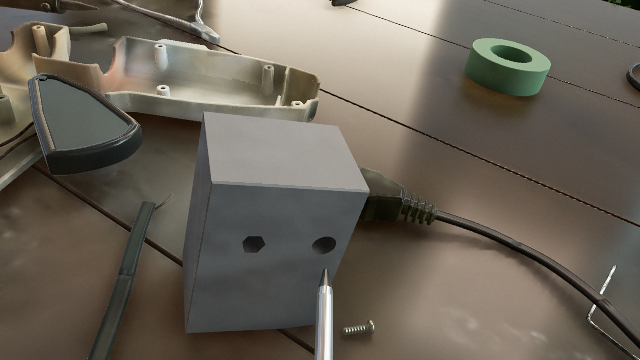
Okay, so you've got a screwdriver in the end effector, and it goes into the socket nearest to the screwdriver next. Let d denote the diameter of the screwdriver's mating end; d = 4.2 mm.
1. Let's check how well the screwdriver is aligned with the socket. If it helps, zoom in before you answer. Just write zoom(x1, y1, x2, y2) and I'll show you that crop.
zoom(260, 180, 420, 340)
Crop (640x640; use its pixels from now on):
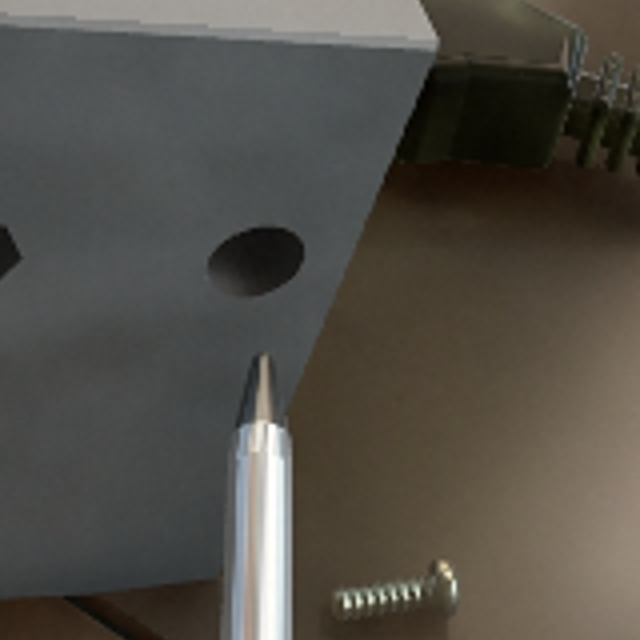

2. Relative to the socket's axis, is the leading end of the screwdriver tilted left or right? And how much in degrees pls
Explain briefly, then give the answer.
Leading end at (262, 358)
20 mm back along its center line: (258, 615)
If it were straight, that would be at (344, 609)
The difference has a component of 83.7 px left
At about 16.61 px/mm, that's 83.7 / 16.61 = 5.0 mm
Its tail end leans asin(5.0 / 20) = 14° that way, so its leading end points right
Answer: 14 deg right

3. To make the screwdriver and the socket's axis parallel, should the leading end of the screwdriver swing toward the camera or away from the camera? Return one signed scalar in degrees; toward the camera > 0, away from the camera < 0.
4

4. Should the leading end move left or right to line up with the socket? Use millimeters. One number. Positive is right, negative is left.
1.6

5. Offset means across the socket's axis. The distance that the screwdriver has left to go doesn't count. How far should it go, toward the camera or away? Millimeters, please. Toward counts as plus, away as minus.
+4.8 mm

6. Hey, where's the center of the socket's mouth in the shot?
(255, 262)

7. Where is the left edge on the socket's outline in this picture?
(207, 279)

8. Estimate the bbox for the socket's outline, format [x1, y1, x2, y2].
[206, 226, 304, 297]

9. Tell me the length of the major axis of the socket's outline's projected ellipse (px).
102

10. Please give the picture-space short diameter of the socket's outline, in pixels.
67

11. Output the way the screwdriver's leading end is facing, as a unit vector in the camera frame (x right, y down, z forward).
[0.02, -0.63, 0.78]

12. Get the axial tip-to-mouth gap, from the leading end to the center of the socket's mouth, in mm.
4.2

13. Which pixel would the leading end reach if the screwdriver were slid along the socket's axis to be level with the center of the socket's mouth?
(247, 312)
